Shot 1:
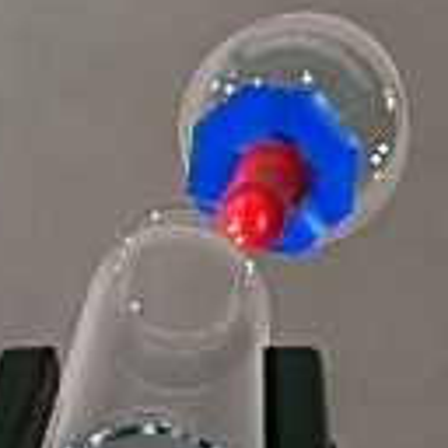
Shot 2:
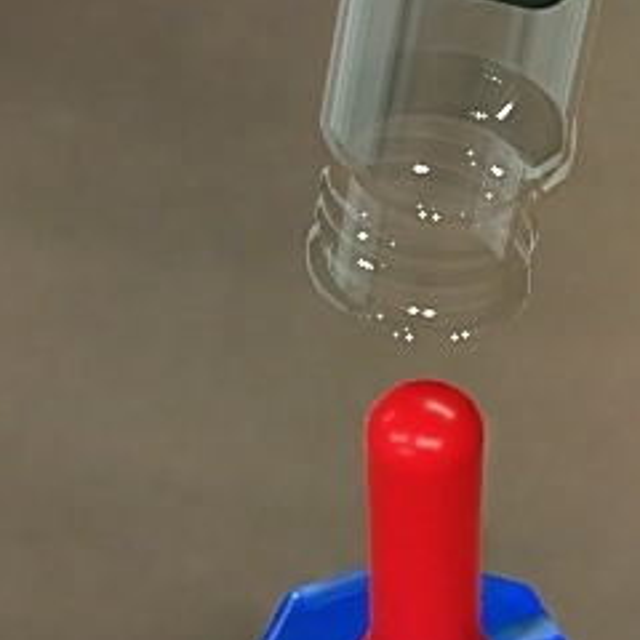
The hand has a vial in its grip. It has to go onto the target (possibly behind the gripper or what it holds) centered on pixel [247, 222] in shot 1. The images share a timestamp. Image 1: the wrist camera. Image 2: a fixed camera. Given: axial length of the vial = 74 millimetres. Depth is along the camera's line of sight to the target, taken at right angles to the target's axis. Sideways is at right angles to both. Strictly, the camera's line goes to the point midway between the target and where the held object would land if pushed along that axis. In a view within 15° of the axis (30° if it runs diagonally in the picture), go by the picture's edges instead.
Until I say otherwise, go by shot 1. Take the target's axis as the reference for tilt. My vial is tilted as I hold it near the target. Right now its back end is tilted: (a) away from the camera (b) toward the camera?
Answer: a
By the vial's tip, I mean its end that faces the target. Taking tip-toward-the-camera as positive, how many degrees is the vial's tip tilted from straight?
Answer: 2.5 degrees
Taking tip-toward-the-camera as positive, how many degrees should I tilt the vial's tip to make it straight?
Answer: -2.5 degrees
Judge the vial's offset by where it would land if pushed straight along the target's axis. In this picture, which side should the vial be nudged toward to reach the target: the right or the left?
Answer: It should be nudged toward the right.
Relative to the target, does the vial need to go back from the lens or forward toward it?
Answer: Forward toward the lens, 4.8 mm.
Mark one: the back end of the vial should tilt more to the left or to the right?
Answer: left
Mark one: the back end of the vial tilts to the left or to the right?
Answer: right
